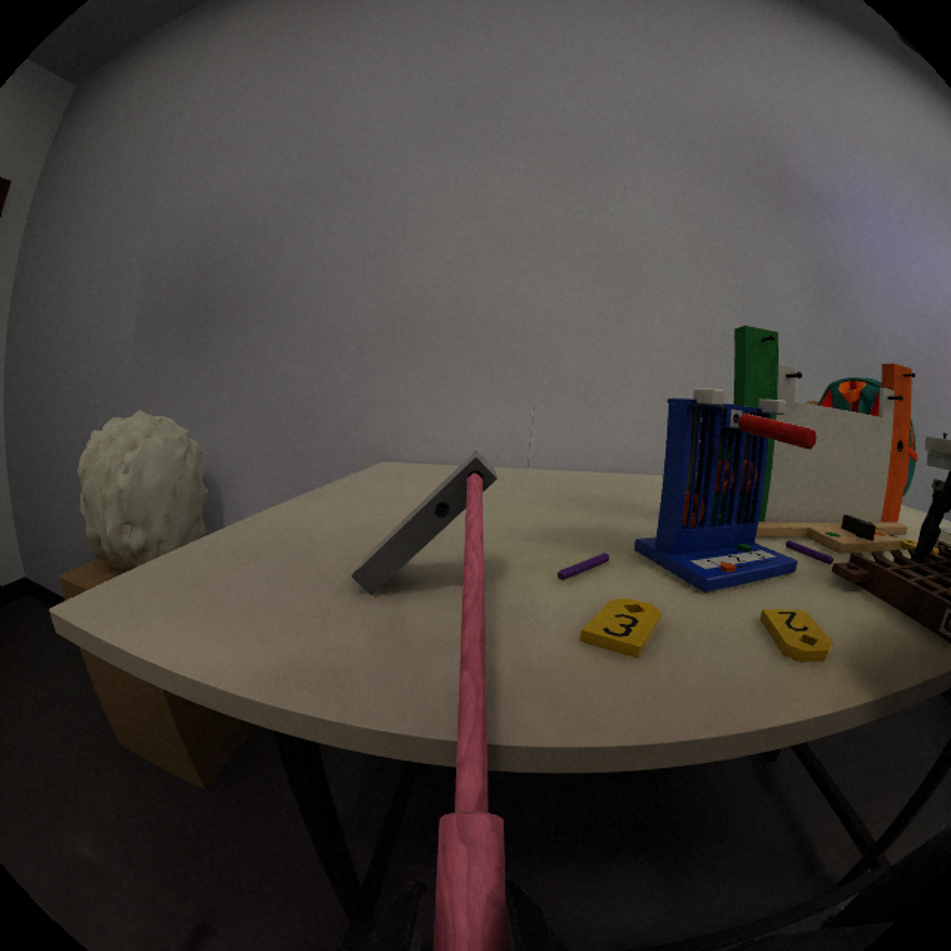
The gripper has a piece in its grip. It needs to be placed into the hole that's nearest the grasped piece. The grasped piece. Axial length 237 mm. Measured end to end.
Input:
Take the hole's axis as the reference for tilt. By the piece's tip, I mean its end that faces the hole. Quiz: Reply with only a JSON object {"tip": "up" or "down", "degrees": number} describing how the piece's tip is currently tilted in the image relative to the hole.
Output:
{"tip": "up", "degrees": 19.5}

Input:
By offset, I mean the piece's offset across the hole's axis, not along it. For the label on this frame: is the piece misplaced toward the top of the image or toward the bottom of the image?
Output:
Top

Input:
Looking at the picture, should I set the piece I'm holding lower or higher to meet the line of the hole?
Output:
lower
